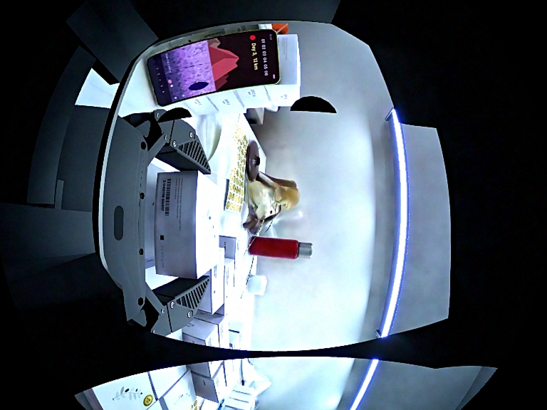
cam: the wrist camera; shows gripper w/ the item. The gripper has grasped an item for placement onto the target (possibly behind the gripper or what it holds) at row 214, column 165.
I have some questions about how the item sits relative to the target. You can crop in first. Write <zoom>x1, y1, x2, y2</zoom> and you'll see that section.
<zoom>70, 120, 280, 330</zoom>
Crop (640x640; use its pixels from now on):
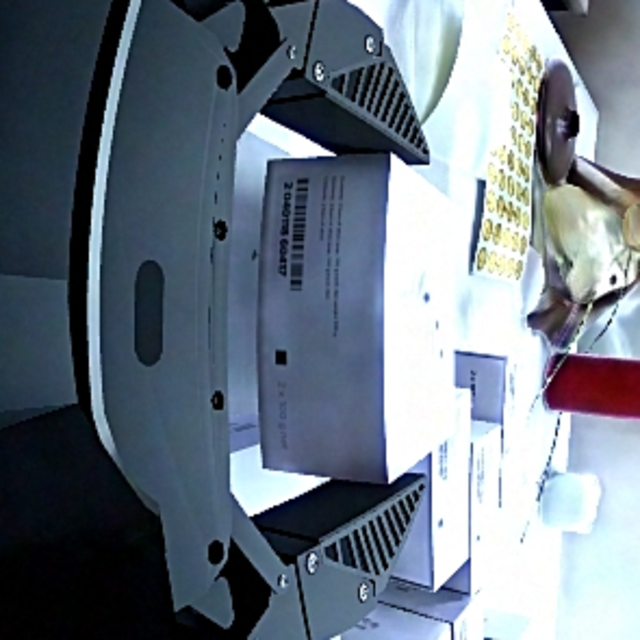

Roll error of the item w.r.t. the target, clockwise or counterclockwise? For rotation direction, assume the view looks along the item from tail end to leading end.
Counterclockwise

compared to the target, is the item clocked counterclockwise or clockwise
counterclockwise

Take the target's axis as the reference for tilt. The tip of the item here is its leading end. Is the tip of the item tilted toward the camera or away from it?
toward

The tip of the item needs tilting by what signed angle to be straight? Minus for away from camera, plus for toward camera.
-10.9°

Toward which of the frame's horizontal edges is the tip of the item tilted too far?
Toward the bottom edge

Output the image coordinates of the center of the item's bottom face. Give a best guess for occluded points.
(315, 315)

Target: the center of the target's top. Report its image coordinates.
(290, 286)

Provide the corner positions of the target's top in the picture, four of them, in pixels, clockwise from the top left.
(242, 126), (366, 192), (338, 409), (197, 417)

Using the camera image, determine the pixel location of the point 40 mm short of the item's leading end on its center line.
(409, 318)

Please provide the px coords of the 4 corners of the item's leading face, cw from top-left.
(267, 159), (363, 207), (360, 426), (262, 469)

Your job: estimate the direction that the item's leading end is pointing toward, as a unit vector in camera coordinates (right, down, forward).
[-1.00, 0.00, -0.04]

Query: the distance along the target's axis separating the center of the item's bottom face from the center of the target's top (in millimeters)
14.5 mm

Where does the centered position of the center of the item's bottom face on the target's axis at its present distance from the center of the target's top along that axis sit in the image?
(317, 290)

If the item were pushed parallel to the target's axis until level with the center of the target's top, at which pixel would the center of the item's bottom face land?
(289, 311)
